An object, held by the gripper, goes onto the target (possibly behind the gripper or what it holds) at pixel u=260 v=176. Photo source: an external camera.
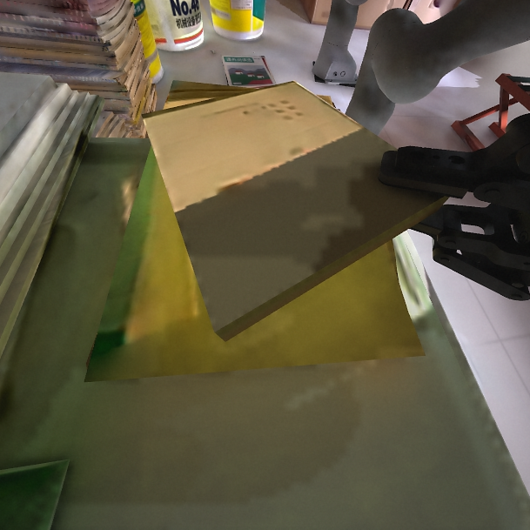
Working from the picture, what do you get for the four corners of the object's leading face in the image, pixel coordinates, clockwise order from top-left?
[152, 136], [293, 100], [438, 210], [218, 347]
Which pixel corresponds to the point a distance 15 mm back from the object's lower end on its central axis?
[272, 149]
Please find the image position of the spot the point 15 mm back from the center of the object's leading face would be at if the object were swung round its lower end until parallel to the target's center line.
[275, 152]
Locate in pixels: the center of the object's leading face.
[273, 167]
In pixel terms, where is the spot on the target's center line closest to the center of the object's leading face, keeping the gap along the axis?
[262, 157]
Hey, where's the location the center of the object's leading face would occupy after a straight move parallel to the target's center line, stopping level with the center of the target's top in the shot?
[270, 185]
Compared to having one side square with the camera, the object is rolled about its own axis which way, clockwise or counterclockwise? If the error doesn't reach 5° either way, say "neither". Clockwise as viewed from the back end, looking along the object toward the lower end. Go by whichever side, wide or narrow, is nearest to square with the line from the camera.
counterclockwise
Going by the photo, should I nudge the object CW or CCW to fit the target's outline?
Nudge it 25° CW.
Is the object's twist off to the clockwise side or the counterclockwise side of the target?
counterclockwise
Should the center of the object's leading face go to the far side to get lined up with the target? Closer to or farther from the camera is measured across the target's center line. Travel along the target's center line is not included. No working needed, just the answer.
yes
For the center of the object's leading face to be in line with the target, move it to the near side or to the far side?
far side
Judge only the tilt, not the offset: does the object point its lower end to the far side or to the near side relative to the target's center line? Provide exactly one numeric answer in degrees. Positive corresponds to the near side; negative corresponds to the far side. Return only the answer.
8
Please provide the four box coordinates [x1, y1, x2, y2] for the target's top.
[64, 80, 425, 398]
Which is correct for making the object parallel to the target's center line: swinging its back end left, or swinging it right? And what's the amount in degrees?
right, 8°
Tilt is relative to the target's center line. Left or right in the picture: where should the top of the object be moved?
Right
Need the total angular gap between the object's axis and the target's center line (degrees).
11°
